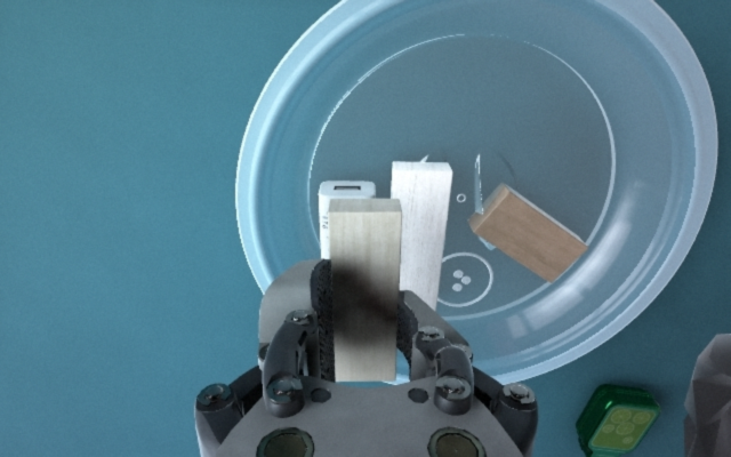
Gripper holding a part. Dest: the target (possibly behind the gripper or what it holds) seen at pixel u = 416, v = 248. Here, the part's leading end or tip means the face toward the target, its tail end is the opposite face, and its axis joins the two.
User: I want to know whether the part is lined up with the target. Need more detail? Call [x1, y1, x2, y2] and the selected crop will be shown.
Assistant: [220, 100, 500, 380]
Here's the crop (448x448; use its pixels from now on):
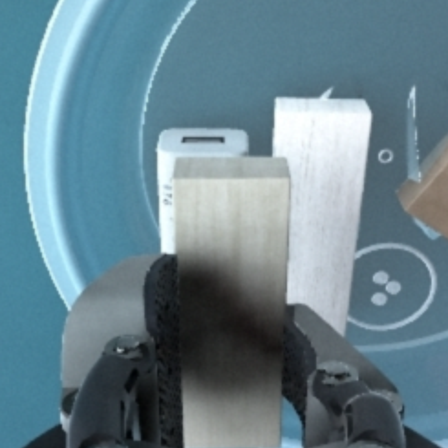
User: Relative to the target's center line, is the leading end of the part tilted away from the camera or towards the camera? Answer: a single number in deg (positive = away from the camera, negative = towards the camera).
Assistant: 1
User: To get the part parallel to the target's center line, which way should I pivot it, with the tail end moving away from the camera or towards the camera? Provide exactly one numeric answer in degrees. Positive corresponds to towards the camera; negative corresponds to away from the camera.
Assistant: -1
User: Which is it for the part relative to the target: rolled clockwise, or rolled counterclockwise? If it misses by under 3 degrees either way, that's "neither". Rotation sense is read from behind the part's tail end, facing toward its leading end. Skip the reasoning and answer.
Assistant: neither
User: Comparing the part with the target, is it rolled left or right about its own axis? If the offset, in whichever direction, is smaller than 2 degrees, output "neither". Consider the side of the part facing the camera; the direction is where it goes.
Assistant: neither
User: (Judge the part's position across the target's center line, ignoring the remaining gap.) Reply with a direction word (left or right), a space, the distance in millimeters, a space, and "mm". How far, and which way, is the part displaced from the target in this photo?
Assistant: left 29 mm
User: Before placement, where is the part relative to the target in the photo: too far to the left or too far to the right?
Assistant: It's too far to the left.
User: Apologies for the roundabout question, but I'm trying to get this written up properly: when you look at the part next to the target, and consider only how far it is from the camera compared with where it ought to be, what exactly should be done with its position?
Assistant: Move it farther from the camera
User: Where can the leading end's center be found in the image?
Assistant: (231, 298)
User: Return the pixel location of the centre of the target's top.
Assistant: (314, 237)
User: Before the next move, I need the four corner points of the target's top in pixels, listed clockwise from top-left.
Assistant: (277, 110), (374, 112), (345, 343), (264, 342)
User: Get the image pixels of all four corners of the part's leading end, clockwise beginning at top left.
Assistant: (174, 156), (286, 155), (277, 415), (185, 416)
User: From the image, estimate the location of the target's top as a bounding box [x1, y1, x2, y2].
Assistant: [264, 110, 374, 343]
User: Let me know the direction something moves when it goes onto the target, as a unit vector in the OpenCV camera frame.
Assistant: [-0.01, -0.46, 0.89]
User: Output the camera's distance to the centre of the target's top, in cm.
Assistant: 24.1 cm
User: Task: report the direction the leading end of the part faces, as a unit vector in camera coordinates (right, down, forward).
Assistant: [-0.01, -0.44, 0.90]
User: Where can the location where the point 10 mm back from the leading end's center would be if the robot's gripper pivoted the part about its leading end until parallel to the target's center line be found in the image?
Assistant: (231, 319)
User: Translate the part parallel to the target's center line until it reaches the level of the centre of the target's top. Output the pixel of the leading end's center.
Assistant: (230, 234)
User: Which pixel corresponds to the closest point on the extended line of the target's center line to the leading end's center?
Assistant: (328, 301)
